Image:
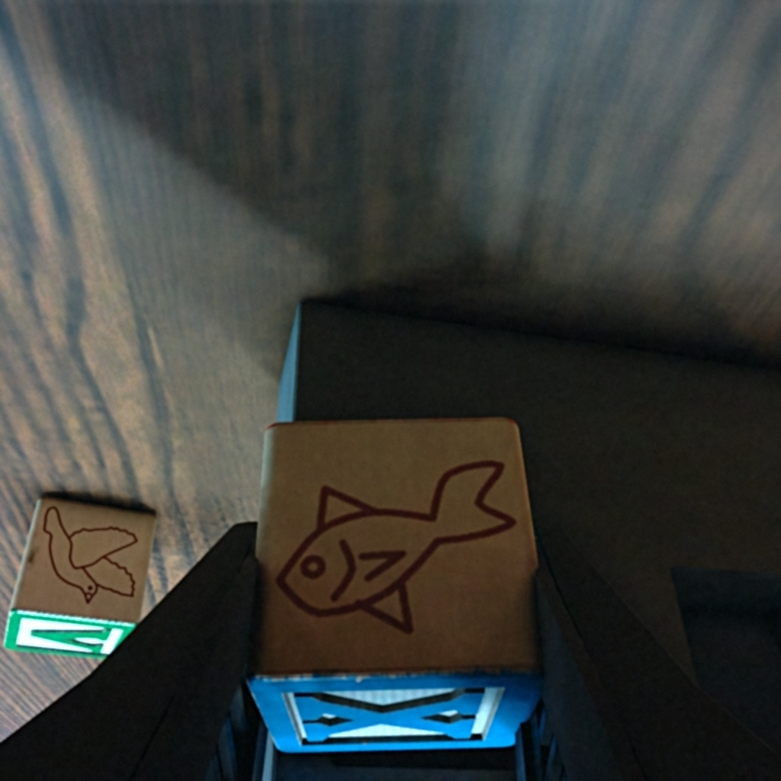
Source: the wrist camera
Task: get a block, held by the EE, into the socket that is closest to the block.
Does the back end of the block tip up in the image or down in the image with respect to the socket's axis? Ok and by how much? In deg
Up, 1°

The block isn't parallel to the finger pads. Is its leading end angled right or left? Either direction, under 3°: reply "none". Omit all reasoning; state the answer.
none

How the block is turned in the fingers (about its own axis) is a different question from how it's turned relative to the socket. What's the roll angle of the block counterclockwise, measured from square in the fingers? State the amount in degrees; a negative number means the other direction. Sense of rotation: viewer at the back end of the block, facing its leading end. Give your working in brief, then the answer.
Across its leading end, its midline runs from (284, 635) to (503, 629)
Square in the fingers, that would run from (284, 631) to (503, 633)
So it's rolled about 2° counterclockwise
Final answer: +2

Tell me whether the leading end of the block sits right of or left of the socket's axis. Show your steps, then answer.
Leading end at (393, 632), socket at (441, 648)
Gap along the axis ≈ 4.4 mm
Pushed straight in, it lands at (386, 642)
Its miss has a component of 55.4 px left
Scale that way ≈ 6.88 px/mm
Offset = 55.4 / 6.88 = 8.1 mm
Final answer: Left

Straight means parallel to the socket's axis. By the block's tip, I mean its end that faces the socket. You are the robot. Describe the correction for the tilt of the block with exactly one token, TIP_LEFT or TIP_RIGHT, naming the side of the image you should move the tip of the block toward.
TIP_LEFT

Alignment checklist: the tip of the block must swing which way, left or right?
left

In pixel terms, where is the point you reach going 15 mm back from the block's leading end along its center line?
(394, 588)
